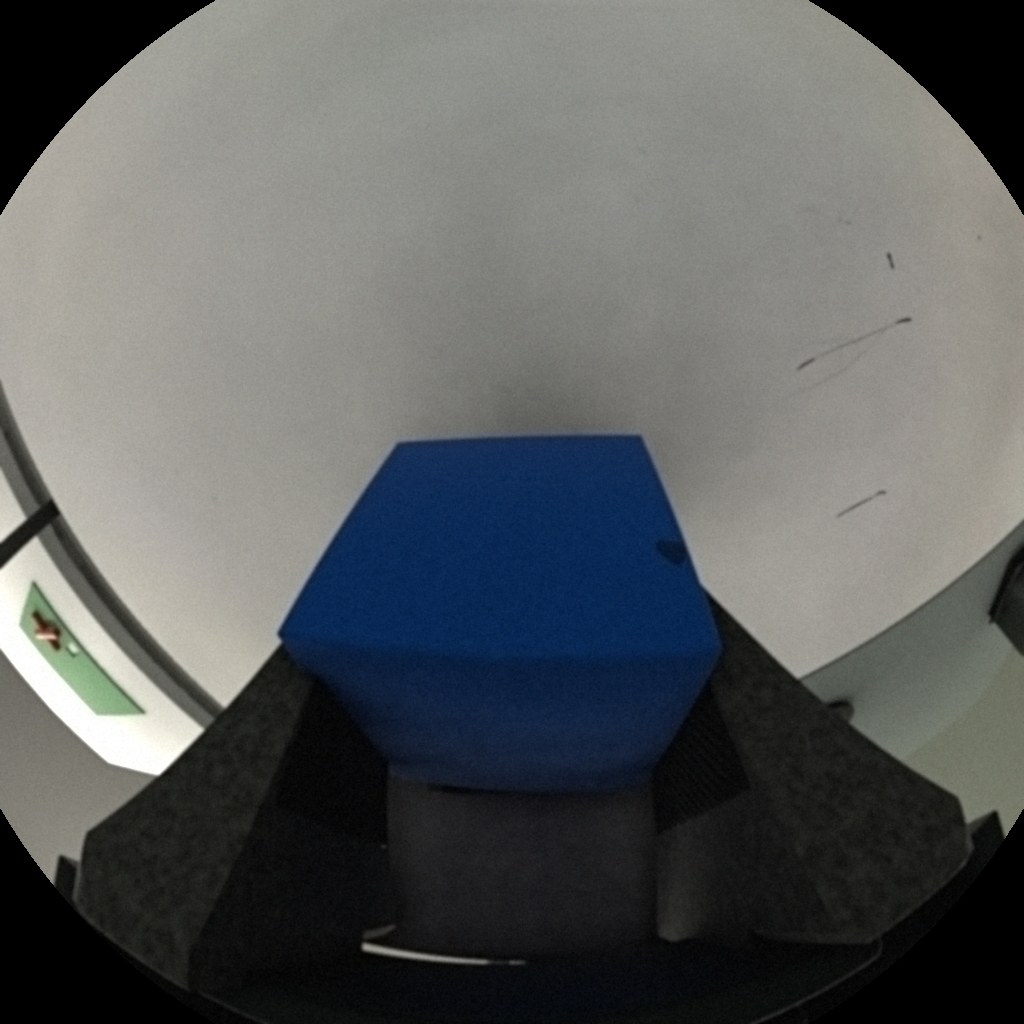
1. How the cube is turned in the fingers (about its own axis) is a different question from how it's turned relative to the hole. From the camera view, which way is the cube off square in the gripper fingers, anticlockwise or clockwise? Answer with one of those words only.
clockwise
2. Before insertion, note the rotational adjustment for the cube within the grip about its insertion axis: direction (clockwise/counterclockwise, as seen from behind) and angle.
Counterclockwise, 7°
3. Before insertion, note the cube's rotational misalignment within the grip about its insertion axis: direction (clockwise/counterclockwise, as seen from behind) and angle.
Clockwise, 7°
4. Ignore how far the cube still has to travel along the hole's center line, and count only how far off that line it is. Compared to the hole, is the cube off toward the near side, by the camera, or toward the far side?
Toward the near side, 5.2 mm.
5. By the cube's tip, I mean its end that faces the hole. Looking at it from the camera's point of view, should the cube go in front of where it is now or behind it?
behind
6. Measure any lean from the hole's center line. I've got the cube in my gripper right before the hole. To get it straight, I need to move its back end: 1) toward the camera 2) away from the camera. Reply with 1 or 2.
2
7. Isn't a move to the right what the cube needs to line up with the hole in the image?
Yes
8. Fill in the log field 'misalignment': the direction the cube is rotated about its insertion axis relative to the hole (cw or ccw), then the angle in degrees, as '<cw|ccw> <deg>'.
cw 4
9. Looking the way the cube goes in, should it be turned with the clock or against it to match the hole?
Against it
